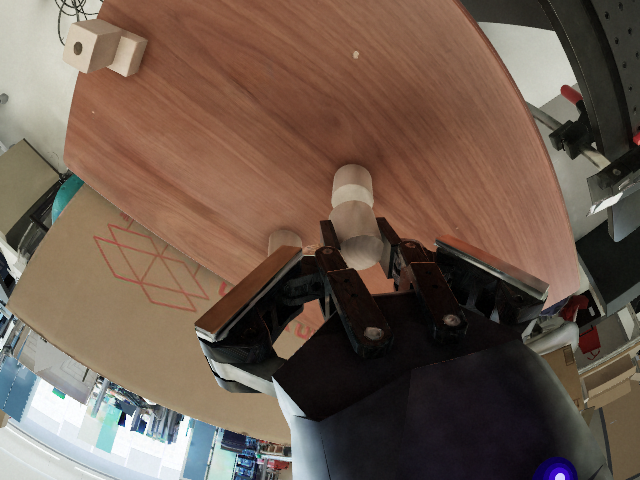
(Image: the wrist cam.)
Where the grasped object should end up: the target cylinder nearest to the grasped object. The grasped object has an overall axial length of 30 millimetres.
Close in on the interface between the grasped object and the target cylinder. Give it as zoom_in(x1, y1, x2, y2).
zoom_in(290, 160, 400, 270)
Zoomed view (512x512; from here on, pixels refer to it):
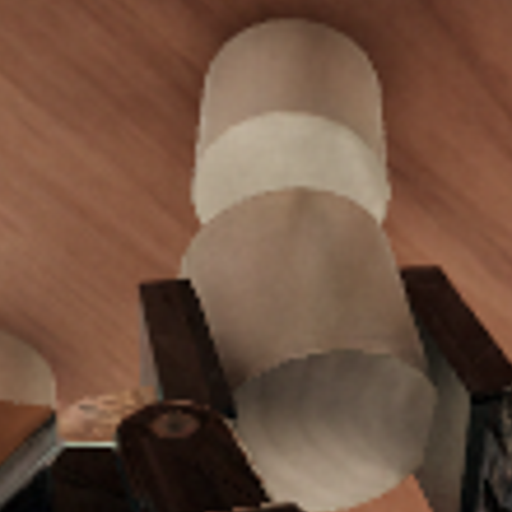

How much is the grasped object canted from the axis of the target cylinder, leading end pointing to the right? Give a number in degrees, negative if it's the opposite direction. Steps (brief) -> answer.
Leading end at (285, 272)
20 mm back along its center line: (312, 377)
If it were straight, that would be at (283, 374)
The difference has a component of 29.6 px to the right
At about 8.17 px/mm, that's 29.6 / 8.17 = 3.6 mm
Its tail end leans asin(3.6 / 20) = 10° that way, so its leading end points to the left
Final answer: -10

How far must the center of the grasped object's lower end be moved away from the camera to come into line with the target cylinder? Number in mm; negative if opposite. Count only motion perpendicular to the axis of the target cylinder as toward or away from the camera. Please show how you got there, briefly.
Leading end at (285, 272), target cylinder at (290, 197)
Gap along the axis ≈ 19.9 mm
Pushed straight on, it lands at (287, 186)
Its miss has a component of 10.5 px nearer to the camera
Scale that way ≈ 5.6 px/mm
Offset = 10.5 / 5.6 = 1.9 mm
Final answer: 1.9
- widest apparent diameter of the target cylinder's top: 197 px
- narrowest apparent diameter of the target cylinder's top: 160 px
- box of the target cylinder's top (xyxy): [192, 114, 388, 274]
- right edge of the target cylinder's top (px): (390, 199)
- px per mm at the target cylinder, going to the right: 6.8
